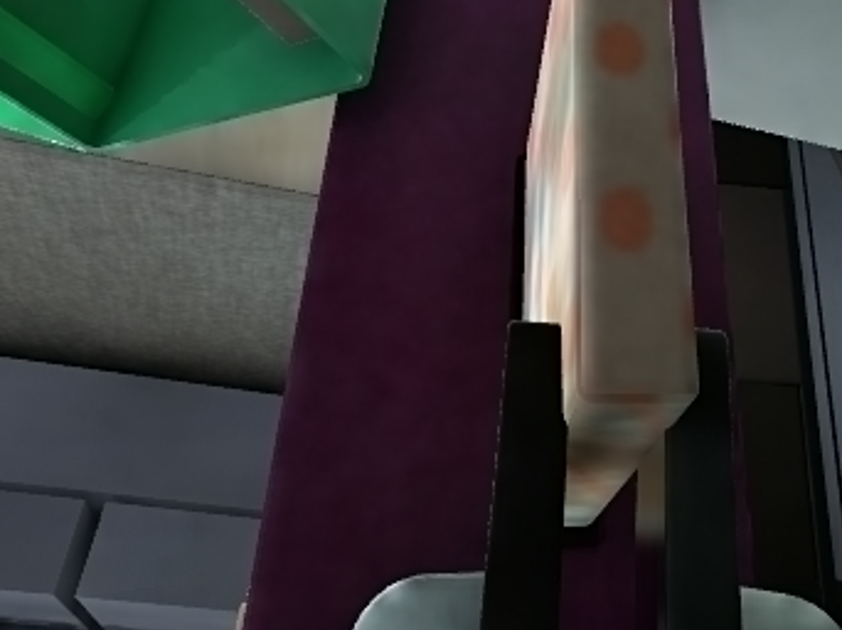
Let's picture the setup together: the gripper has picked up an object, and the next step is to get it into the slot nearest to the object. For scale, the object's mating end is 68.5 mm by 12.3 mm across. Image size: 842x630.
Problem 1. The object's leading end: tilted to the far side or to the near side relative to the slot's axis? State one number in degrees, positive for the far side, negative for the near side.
4
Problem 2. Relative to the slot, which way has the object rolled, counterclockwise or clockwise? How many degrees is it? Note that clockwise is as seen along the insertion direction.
counterclockwise, 1°
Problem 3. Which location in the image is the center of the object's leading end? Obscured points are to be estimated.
(556, 317)
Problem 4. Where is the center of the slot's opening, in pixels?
(556, 327)
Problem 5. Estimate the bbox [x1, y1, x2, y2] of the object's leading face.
[518, 146, 593, 527]
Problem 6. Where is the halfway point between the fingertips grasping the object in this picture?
(605, 366)
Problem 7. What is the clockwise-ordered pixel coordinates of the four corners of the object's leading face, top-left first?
(526, 146), (587, 148), (593, 527), (518, 527)
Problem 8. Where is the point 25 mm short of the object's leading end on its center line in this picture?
(567, 265)
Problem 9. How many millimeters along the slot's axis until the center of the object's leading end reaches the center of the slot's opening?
4.6 mm
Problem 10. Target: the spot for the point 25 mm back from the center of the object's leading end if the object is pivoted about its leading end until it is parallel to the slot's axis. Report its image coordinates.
(569, 255)
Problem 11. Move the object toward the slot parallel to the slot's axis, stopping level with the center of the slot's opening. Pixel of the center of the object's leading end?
(554, 327)
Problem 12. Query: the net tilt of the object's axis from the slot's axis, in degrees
4°
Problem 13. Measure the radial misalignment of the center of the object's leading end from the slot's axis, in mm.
0.3 mm
